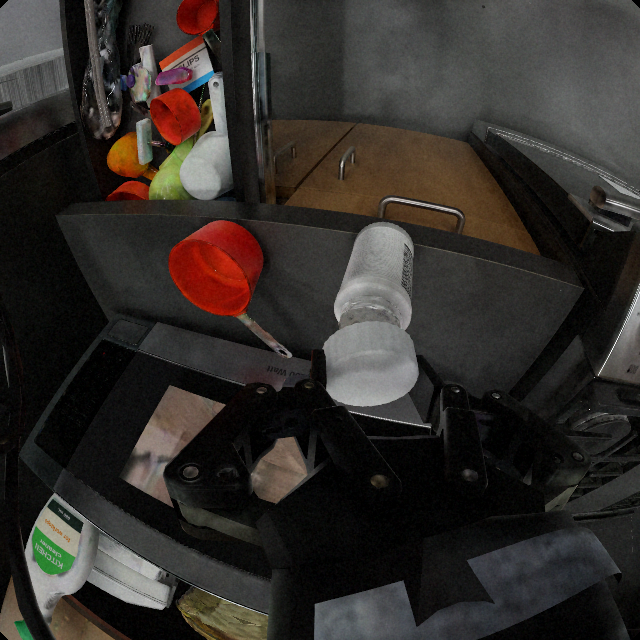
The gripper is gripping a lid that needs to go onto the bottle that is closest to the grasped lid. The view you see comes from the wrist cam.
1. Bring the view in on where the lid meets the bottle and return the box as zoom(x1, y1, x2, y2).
zoom(280, 250, 450, 420)
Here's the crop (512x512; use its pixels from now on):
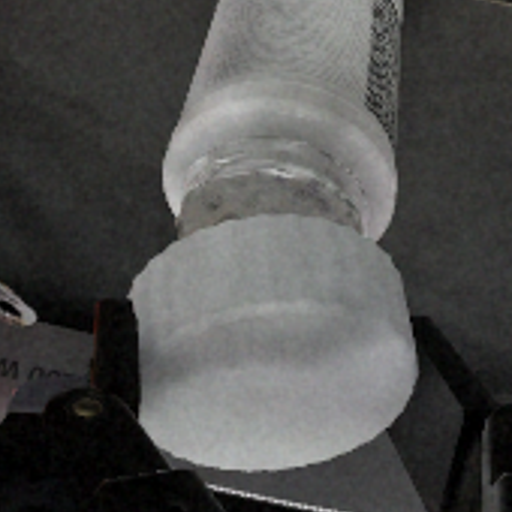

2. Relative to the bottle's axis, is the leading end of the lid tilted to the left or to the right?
left

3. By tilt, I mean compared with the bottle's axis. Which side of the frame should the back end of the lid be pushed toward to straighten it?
Left
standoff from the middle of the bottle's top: 28.7 mm
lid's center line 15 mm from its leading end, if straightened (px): [250, 380]
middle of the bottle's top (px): [268, 240]

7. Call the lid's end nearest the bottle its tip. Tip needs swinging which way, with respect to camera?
Toward the camera.
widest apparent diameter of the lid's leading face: 280 px
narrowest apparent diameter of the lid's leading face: 177 px
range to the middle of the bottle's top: 19.8 cm
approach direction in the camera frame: [0.25, -0.70, 0.67]

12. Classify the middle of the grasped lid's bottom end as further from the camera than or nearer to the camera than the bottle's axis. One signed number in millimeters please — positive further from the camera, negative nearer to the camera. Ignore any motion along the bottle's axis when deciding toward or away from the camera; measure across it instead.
-11.8

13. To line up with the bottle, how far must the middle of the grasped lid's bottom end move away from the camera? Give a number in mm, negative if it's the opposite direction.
11.8
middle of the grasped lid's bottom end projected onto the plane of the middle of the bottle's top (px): [285, 203]
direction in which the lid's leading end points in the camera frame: [0.01, -0.70, 0.72]
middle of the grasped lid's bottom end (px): [264, 313]
